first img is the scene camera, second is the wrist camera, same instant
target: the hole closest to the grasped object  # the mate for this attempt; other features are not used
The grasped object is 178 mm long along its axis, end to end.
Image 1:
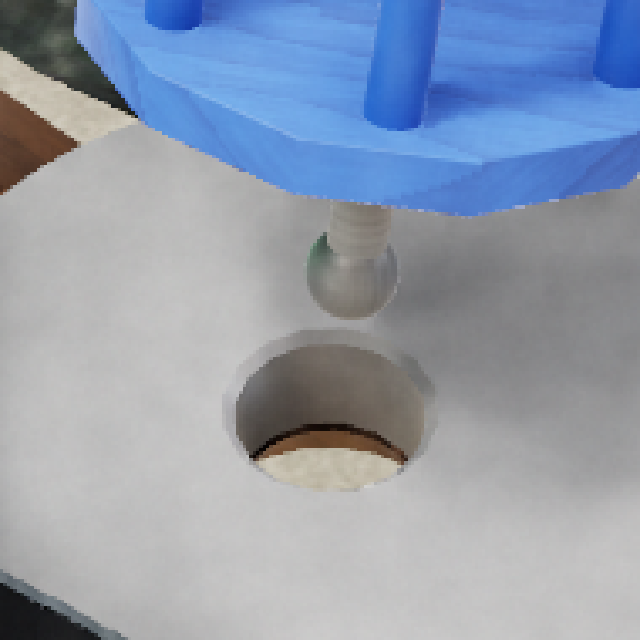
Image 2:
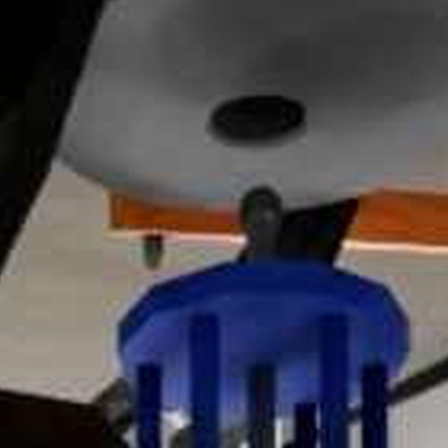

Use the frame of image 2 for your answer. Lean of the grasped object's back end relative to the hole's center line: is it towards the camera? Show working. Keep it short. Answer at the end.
If it were straight, the grasped object would be seen about 69° from end-on
It's seen about 55° from end-on
Its back end leans 69 - 55 = 14° towards the camera, so its leading end points away from the camera
Answer: yes
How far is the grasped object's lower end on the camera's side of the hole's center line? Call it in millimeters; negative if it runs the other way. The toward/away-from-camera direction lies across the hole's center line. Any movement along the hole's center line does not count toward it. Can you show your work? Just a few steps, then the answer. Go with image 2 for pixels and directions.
Image 2: leading end at (260, 190), hole at (258, 123)
Image 1: leading end at (345, 310), hole at (330, 409)
Let g be the gap along the axis, d the offset away from image 2's camera, and s the offset to the right in image 2
s ≈ 0.4 mm
In image 2 it looks 9.7 mm out along the axis: 0.91 g + 0.42 d = 9.7
In image 1 it looks 8.3 mm out along the axis: 0.65 g - 0.67 d - 0.37 s = 8.3
Solving: g = 11.4 mm, d = -1.6 mm
Answer: 1.6
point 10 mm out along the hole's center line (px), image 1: (331, 332)
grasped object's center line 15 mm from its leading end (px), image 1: (370, 162)
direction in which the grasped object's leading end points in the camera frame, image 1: [-0.09, 0.78, 0.62]
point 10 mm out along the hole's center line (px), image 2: (258, 186)
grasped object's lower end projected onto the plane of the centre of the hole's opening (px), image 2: (261, 118)
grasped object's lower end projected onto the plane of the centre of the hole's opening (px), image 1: (343, 399)
